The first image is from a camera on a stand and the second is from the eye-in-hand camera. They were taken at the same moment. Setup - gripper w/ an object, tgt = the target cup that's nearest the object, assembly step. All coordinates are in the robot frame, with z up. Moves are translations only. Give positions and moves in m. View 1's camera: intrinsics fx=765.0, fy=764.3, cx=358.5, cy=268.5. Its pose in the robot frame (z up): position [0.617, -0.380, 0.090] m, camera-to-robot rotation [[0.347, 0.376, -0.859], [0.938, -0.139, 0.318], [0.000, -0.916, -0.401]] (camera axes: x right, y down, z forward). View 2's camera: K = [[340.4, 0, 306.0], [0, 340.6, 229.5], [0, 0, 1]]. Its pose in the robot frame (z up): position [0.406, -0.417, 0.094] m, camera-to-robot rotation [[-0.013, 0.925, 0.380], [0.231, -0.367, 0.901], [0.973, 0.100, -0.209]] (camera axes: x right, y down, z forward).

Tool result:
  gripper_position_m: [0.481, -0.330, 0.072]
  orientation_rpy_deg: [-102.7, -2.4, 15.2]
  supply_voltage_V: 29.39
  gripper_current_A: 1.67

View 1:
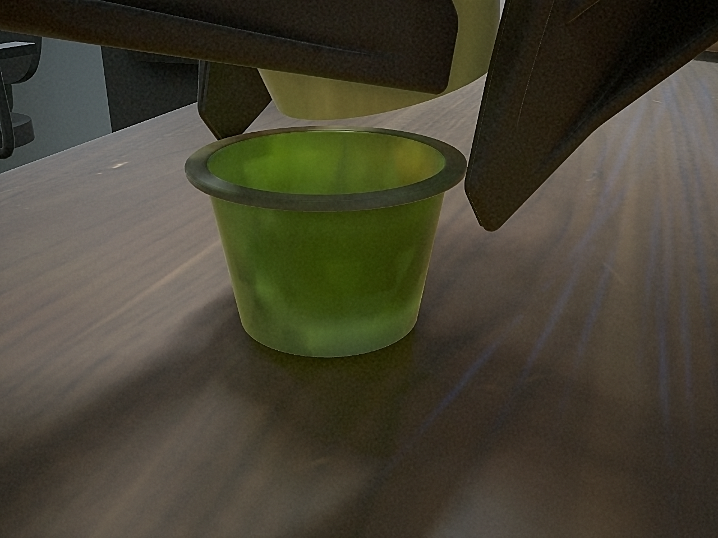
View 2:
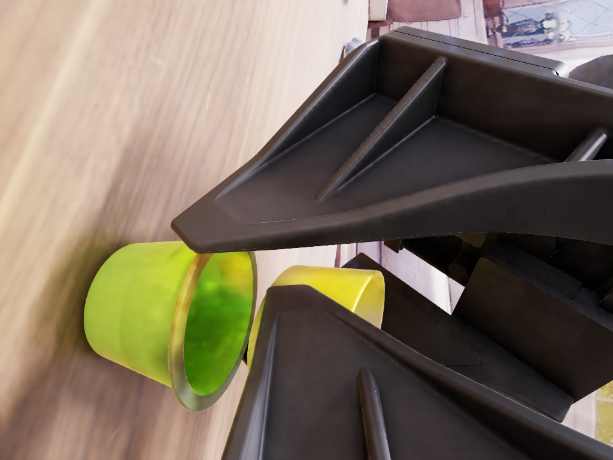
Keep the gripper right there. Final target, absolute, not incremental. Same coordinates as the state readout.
[0.481, -0.330, 0.072]
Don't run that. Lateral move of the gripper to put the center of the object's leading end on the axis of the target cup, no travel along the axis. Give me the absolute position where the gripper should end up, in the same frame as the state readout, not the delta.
[0.473, -0.339, 0.072]
